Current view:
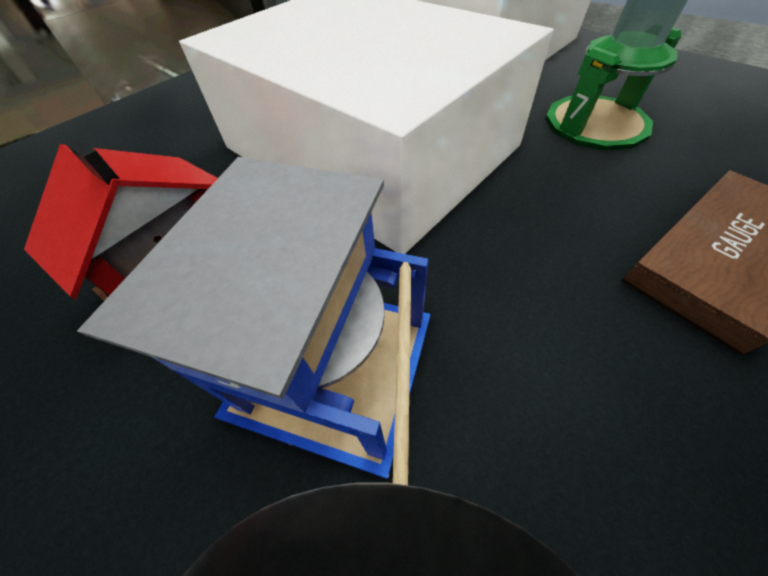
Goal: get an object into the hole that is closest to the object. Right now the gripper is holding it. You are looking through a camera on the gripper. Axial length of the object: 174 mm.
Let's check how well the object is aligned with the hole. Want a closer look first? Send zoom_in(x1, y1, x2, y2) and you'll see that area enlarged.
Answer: zoom_in(360, 220, 460, 320)
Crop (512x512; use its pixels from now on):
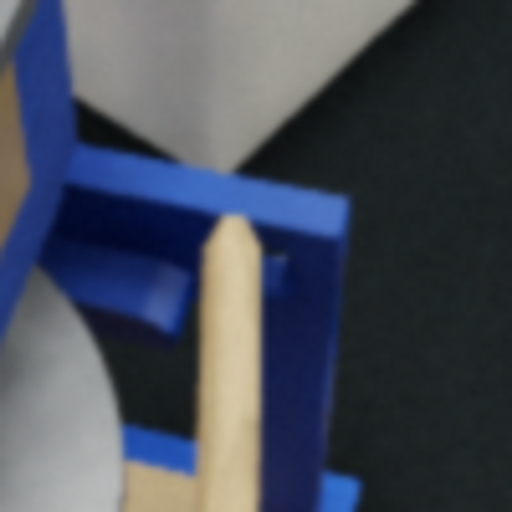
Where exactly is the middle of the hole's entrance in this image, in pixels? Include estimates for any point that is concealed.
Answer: [265, 271]
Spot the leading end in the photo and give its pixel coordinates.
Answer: [233, 219]
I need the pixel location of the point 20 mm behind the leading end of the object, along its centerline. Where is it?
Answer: [230, 346]
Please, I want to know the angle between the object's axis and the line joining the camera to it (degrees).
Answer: 58
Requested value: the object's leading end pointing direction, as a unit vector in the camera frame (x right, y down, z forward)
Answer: [0.05, -0.89, 0.45]
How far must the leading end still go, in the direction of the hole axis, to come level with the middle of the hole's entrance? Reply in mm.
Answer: 5 mm
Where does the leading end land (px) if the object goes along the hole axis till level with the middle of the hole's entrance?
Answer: [242, 191]
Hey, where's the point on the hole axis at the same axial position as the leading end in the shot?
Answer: [256, 298]
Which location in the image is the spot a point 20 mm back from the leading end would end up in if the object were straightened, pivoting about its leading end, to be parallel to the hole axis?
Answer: [194, 332]
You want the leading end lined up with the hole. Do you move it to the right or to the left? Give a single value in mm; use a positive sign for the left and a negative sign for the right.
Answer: -7
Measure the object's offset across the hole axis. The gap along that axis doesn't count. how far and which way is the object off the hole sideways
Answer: 7 mm left
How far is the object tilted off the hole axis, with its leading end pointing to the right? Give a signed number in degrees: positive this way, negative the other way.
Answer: -15
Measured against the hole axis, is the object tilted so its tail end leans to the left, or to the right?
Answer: Right
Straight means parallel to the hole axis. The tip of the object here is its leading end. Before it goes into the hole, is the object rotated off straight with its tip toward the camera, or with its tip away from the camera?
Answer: It's rotated with its tip toward the camera.
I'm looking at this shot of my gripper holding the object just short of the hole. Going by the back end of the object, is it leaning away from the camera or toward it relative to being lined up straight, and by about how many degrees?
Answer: Away from the camera, 5°
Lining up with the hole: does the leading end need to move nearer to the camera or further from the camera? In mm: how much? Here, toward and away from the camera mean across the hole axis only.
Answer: 17 mm further
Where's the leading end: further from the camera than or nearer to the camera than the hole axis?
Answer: Nearer
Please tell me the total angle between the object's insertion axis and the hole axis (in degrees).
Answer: 16
